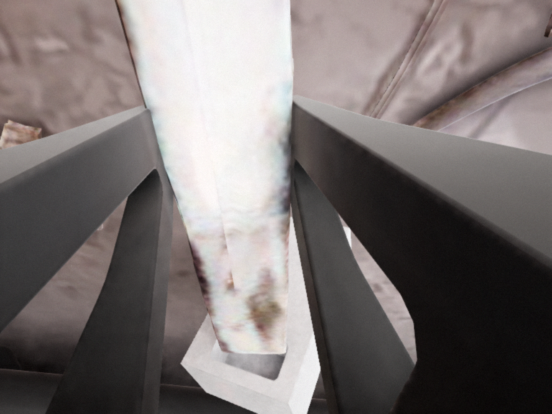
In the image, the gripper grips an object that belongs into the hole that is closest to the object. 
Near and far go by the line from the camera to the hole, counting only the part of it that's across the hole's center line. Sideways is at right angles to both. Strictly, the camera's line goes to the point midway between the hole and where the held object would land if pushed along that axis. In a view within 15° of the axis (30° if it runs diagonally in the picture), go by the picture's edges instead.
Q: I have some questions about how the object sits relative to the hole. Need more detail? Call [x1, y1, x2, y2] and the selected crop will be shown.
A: [120, 84, 450, 414]
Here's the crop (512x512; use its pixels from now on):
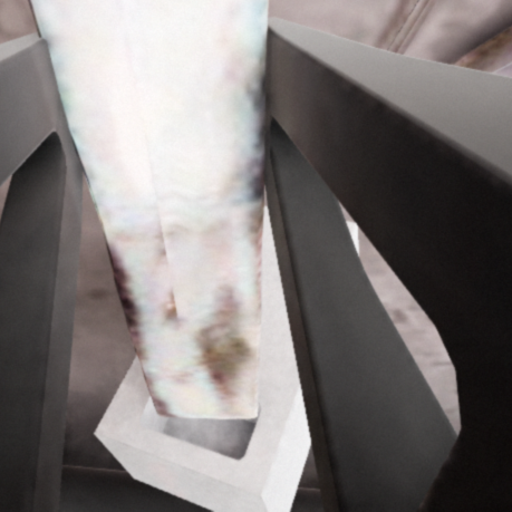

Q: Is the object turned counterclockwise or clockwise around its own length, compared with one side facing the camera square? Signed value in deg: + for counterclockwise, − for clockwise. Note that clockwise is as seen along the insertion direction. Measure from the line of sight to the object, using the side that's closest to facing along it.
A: -14

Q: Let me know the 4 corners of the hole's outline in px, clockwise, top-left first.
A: [163, 369], [264, 402], [241, 463], [136, 424]

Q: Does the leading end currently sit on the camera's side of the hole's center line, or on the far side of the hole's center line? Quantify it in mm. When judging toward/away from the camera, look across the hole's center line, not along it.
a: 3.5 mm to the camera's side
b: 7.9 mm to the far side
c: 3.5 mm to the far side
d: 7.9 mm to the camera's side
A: a

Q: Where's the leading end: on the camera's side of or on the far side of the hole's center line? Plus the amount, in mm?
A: Camera's side, 3.5 mm

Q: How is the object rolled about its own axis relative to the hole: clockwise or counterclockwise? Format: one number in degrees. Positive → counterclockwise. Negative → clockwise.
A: 19

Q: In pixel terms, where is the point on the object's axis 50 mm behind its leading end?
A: [184, 249]

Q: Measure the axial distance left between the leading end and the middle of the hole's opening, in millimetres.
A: 9.8 mm

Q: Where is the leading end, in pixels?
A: [207, 401]

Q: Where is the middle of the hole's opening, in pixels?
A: [200, 412]

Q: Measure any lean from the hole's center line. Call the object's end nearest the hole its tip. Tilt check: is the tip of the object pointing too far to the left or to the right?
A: left

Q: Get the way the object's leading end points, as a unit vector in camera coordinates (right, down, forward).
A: [0.03, 0.73, 0.68]

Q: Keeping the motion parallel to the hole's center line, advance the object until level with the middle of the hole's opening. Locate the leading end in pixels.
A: [216, 419]

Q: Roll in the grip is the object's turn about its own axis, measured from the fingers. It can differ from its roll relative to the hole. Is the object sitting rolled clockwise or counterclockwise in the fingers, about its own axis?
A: Clockwise

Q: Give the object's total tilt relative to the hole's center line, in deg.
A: 8°
